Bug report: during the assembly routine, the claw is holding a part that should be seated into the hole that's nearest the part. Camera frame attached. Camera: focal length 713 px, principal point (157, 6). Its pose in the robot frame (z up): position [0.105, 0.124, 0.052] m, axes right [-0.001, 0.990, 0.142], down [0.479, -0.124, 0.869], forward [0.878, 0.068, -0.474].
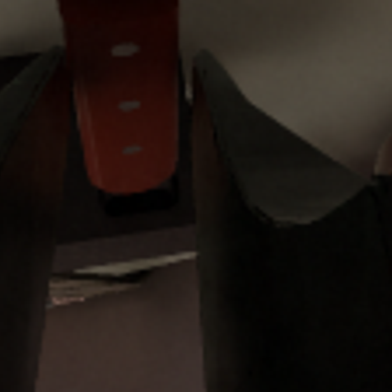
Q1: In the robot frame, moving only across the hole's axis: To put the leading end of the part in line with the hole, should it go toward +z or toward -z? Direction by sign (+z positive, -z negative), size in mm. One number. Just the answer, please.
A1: -3.0

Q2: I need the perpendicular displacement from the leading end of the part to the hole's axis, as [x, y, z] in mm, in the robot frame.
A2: [0.0, 1.8, -3.0]

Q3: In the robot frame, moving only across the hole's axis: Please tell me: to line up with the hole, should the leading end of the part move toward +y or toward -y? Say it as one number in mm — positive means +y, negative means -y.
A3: 1.8
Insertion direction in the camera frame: [0.00, 0.48, 0.88]

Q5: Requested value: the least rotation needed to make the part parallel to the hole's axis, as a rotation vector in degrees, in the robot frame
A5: [0, 1, 1]

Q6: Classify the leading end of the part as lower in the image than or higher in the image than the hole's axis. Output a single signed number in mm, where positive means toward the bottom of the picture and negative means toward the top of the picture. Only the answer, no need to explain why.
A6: 3.2

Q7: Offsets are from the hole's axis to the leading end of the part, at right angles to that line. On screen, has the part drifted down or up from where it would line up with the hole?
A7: Down
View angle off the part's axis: 16.6°
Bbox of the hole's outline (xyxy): [97, 162, 179, 216]
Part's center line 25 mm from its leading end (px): (129, 143)
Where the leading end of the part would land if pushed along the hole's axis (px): (134, 198)
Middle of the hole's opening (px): (138, 189)
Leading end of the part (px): (131, 169)

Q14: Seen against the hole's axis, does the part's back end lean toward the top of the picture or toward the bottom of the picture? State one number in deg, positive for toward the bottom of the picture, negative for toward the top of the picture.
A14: -0.8

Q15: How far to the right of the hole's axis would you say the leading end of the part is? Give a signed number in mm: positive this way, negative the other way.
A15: -1.3

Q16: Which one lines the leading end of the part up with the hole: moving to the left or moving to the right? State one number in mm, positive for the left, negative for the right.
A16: -1.3

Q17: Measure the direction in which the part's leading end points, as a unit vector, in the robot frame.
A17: [1.00, -0.01, 0.01]

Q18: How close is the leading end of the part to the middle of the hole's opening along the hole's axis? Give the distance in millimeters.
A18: Unclear from nearly end-on: about 30 to 58 mm. A look from the side would settle it.
